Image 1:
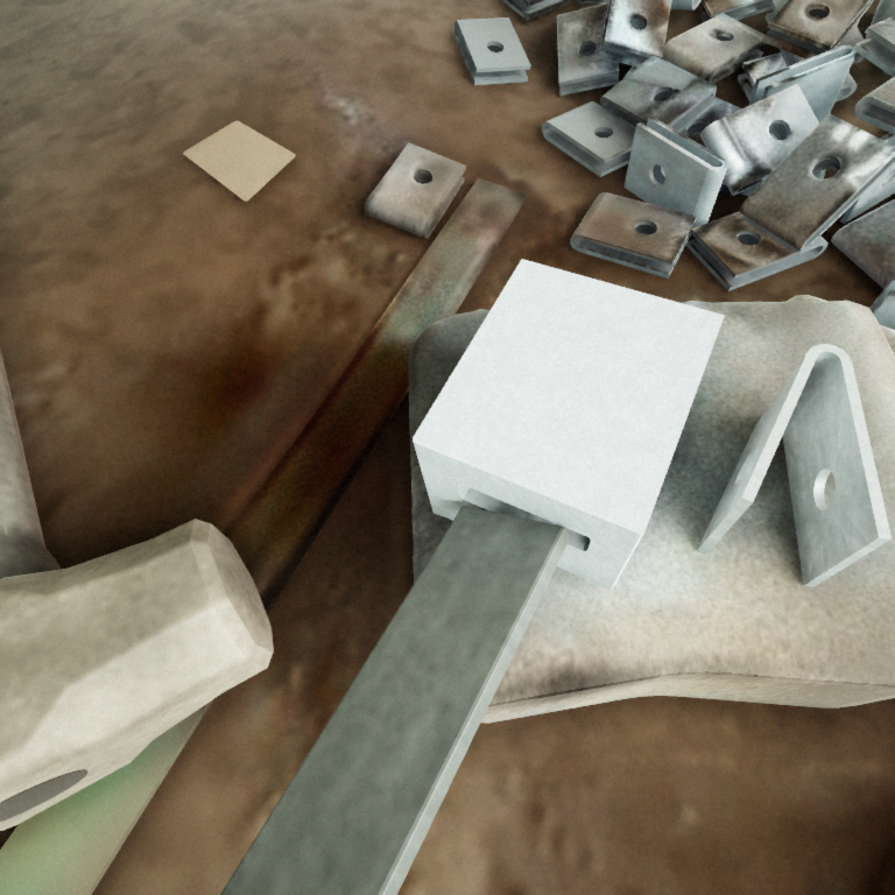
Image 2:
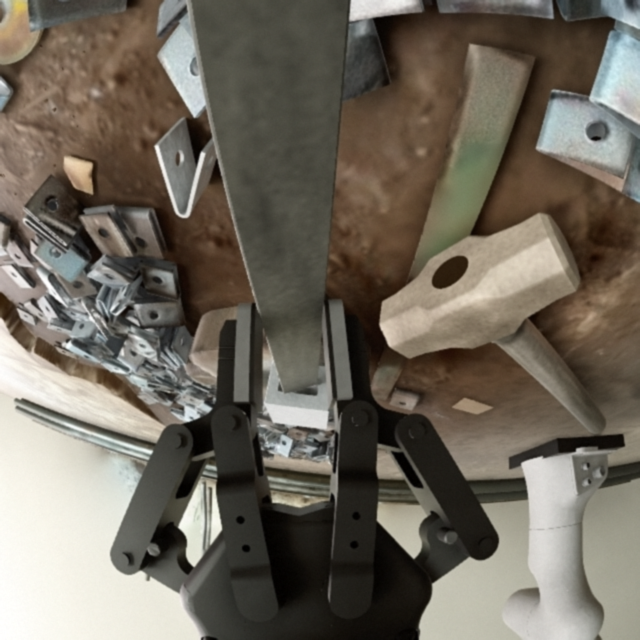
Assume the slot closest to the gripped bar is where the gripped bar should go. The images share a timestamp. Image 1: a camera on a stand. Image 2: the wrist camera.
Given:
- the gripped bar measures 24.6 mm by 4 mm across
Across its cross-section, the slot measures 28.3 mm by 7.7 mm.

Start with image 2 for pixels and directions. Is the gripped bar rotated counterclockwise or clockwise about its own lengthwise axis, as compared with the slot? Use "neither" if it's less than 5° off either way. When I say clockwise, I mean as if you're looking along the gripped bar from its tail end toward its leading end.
counterclockwise
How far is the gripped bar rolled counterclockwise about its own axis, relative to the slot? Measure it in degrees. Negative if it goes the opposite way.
+24
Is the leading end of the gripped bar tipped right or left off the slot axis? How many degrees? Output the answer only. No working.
0°
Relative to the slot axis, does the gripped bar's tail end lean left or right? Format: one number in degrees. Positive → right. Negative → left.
0
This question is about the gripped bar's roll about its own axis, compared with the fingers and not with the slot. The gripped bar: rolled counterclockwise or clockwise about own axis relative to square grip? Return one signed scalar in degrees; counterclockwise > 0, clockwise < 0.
+14
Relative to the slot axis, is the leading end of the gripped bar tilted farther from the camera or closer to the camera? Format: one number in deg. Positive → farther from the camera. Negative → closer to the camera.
+7
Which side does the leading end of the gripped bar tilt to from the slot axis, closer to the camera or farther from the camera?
farther
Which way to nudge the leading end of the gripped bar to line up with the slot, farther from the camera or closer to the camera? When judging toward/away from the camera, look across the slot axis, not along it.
closer
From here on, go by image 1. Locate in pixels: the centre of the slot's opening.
(521, 517)
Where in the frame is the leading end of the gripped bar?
(514, 519)
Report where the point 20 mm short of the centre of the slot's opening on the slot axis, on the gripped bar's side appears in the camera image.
(478, 607)
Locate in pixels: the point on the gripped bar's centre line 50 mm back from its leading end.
(378, 763)
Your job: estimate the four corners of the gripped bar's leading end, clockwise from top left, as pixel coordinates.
(462, 503), (566, 525), (571, 538), (469, 515)
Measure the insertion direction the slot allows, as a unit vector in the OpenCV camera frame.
[0.45, -0.79, 0.41]
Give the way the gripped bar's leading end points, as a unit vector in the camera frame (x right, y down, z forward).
[0.49, -0.72, 0.49]
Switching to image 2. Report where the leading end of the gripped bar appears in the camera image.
(300, 386)
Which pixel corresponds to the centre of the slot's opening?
(298, 388)
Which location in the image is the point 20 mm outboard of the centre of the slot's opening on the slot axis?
(296, 377)
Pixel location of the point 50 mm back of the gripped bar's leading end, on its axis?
(297, 365)
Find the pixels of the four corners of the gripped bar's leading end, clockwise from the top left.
(282, 389), (315, 379), (317, 384), (283, 394)
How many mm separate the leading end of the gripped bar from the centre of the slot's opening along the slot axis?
1 mm
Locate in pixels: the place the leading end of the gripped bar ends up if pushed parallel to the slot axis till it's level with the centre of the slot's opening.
(300, 387)
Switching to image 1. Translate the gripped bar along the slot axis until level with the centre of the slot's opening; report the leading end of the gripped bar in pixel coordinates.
(515, 516)
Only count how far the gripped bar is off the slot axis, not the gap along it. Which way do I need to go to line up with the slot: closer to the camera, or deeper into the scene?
Closer to the camera.
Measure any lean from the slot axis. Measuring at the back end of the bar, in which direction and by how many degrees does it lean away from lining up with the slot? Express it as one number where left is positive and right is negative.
+3°
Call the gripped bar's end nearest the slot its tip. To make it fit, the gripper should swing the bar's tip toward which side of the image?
Left
